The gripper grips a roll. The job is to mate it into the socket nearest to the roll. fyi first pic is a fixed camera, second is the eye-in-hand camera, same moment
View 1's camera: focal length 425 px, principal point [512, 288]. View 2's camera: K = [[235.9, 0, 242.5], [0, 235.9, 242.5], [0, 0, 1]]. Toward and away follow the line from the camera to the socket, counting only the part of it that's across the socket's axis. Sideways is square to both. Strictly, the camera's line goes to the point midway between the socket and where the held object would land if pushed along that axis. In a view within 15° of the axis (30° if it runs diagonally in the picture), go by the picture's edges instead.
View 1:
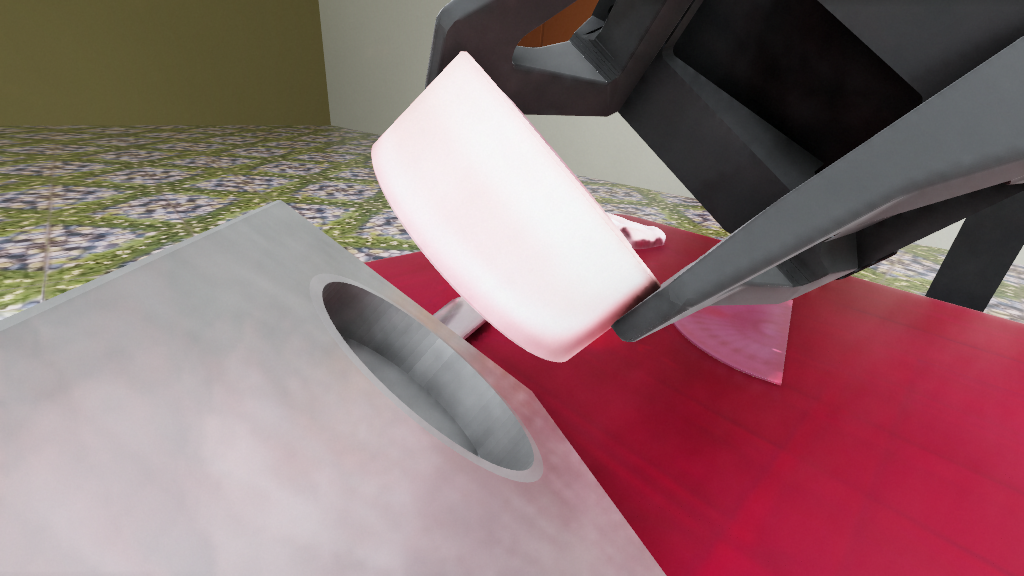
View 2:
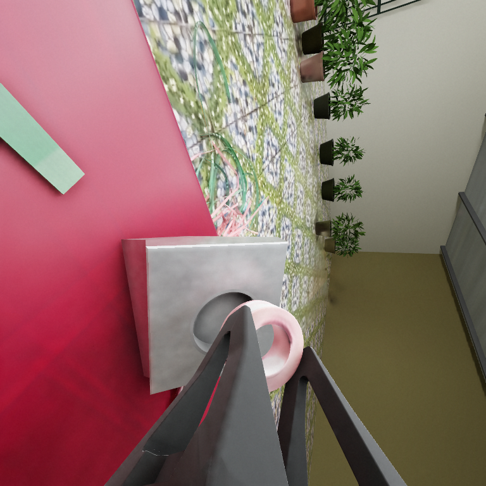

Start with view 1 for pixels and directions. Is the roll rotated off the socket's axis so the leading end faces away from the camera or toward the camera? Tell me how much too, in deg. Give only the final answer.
Away, 15 deg
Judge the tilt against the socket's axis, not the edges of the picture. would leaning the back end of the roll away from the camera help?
yes
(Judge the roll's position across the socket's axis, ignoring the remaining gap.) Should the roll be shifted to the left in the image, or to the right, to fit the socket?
It should be shifted to the right.
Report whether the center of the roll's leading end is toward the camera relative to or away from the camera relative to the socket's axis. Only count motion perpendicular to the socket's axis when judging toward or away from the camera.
Toward
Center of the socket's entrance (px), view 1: [435, 368]
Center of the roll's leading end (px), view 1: [481, 250]
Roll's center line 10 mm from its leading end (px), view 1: [527, 208]
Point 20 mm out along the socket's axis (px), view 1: [510, 283]
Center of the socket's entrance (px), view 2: [228, 324]
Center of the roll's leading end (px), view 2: [254, 337]
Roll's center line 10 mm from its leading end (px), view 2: [261, 344]
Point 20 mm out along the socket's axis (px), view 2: [239, 343]
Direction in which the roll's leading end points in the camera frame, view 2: [-0.36, 0.03, 0.93]
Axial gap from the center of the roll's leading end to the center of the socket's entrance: 21 mm
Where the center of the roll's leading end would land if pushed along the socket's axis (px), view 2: [241, 318]
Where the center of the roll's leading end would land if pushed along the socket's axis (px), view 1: [396, 346]
